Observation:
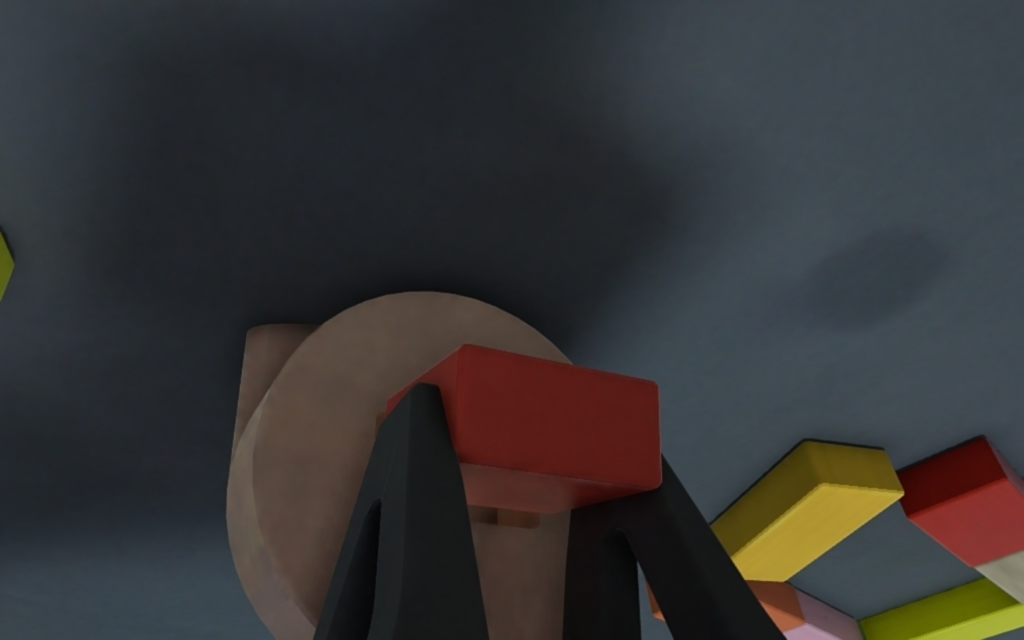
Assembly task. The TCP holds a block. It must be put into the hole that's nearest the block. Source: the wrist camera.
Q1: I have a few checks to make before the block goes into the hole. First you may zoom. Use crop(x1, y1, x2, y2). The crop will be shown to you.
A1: crop(180, 210, 610, 640)
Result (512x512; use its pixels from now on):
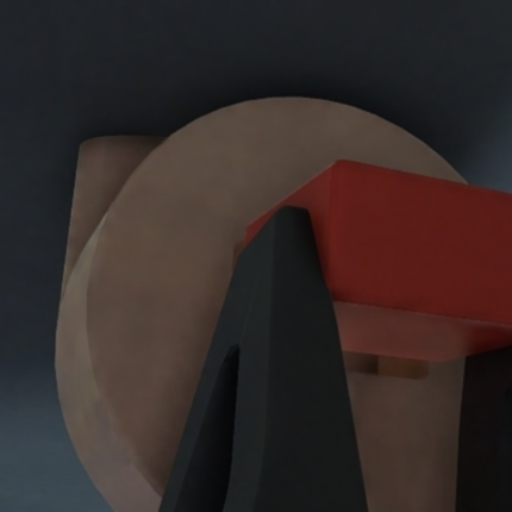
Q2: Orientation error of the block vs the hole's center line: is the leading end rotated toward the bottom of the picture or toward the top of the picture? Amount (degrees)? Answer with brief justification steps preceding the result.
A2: Leading end at (347, 294)
30 mm back along its center line: (460, 245)
If it were straight, that would be at (460, 218)
The difference has a component of 26.9 px toward the bottom of the picture
At about 8.66 px/mm, that's 26.9 / 8.66 = 3.1 mm
Its rear end leans asin(3.1 / 30) = 6° that way, so its leading end points toward the top of the picture
Answer: up, 6 deg
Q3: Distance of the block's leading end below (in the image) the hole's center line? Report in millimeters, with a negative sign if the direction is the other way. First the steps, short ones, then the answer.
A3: Leading end at (347, 294), hole at (333, 310)
Gap along the axis ≈ 17.8 mm
Pushed straight in, it lands at (297, 328)
Its miss has a component of 22.3 px toward the bottom of the picture
Scale that way ≈ 6.55 px/mm
Offset = 22.3 / 6.55 = 3.4 mm
Answer: +3.4
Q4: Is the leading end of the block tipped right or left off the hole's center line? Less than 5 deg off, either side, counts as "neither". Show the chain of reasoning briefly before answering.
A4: Leading end at (347, 294)
30 mm back along its center line: (460, 245)
If it were straight, that would be at (460, 218)
The difference has a component of 0.2 px right
At about 8.16 px/mm, that's 0.2 / 8.16 = 0.0 mm
Its rear end leans asin(0.0 / 30) = 0° that way
Answer: neither
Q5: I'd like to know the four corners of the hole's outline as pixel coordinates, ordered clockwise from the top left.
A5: (234, 238), (427, 272), (429, 381), (224, 355)
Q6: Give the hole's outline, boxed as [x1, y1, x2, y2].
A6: [224, 238, 429, 381]
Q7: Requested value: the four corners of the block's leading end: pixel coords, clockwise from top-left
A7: (244, 222), (447, 255), (445, 363), (232, 339)
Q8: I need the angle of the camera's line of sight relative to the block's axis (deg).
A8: 26 deg
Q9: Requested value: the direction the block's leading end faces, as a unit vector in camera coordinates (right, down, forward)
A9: [-0.45, 0.31, 0.84]
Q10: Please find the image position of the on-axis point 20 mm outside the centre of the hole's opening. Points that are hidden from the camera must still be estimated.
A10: (392, 271)
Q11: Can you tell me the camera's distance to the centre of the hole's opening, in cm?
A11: 15.2 cm
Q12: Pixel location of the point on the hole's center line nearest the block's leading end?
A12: (385, 276)
